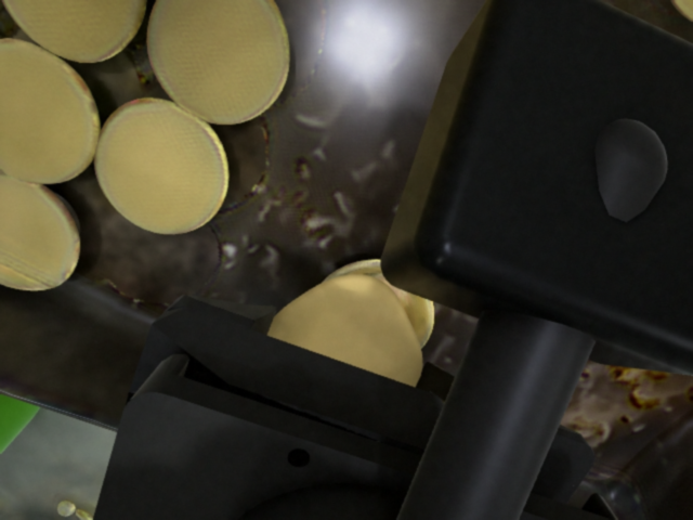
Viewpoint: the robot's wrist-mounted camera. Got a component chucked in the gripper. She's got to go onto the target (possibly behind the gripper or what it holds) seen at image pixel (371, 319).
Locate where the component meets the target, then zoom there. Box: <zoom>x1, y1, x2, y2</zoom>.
<zoom>240, 200, 500, 460</zoom>
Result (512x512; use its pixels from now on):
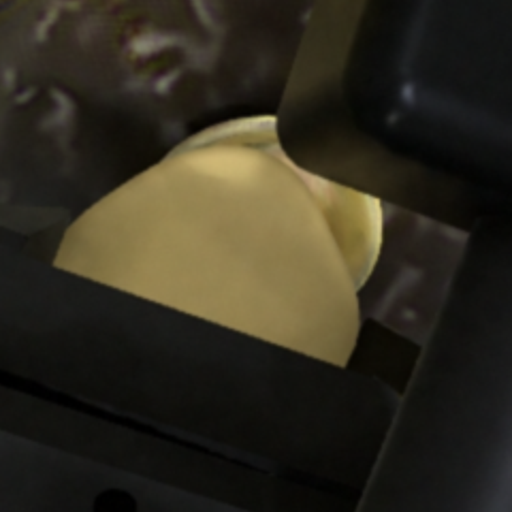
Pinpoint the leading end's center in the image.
(209, 292)
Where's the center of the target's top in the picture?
(258, 235)
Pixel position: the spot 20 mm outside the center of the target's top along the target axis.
(262, 283)
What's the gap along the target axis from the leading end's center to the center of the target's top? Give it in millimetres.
5 mm
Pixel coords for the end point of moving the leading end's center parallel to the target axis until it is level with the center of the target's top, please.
(209, 281)
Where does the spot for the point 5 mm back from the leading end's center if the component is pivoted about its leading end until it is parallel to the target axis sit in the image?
(208, 305)
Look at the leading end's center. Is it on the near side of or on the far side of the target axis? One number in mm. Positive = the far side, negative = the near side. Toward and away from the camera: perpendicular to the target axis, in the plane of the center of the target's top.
11
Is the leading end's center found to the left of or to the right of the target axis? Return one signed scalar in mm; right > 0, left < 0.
-11
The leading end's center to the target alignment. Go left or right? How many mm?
11 mm right
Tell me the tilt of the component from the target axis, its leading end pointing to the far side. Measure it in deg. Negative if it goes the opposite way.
3
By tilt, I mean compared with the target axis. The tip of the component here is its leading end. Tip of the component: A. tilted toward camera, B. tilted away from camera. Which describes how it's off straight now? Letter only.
B
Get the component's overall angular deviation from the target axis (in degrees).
3
